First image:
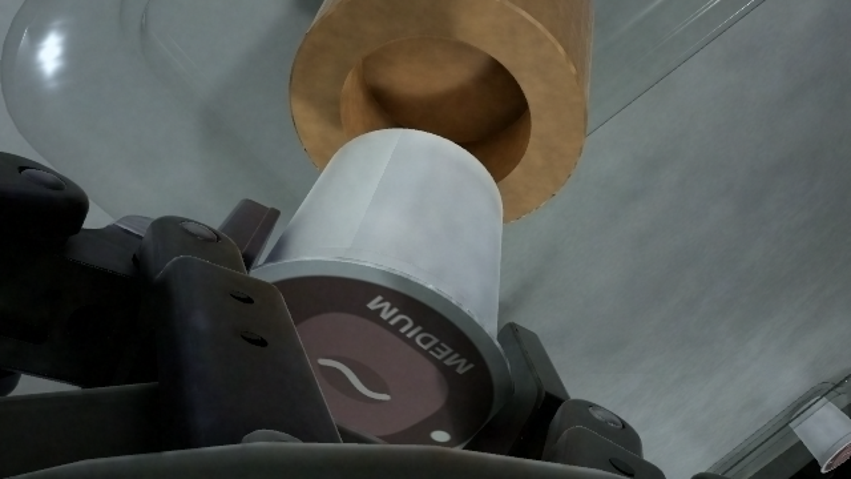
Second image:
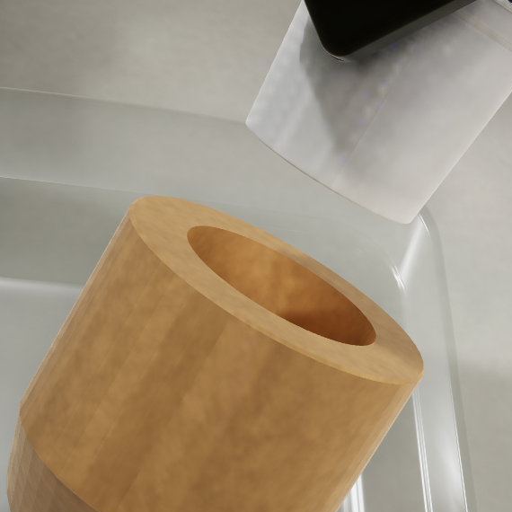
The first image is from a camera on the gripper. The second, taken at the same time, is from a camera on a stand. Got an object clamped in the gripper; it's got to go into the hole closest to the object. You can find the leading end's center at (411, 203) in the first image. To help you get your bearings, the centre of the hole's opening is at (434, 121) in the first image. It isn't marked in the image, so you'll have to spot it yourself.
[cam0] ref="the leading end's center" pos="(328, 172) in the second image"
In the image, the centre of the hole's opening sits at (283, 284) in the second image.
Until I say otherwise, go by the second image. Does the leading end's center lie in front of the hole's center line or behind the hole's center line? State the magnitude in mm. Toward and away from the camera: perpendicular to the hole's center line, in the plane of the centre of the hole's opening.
Behind, 0.5 mm
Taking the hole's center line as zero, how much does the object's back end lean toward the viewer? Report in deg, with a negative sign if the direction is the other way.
-1.3
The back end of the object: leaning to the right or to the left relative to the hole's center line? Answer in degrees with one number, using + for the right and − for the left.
0.5
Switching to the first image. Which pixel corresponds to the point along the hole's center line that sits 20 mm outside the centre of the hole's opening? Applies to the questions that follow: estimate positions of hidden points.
(417, 180)
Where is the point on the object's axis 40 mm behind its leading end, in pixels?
(361, 358)
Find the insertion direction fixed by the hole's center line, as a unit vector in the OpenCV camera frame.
[0.17, -0.67, 0.72]
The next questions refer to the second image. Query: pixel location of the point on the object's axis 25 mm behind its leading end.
(398, 58)
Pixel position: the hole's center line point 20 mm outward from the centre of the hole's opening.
(336, 196)
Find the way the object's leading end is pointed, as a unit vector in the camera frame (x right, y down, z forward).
[-0.53, 0.83, 0.16]
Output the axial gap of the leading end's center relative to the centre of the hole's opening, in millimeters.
23.1 mm
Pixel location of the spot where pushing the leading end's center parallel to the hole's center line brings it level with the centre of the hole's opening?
(268, 274)
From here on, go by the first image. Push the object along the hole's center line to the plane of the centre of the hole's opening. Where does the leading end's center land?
(431, 135)
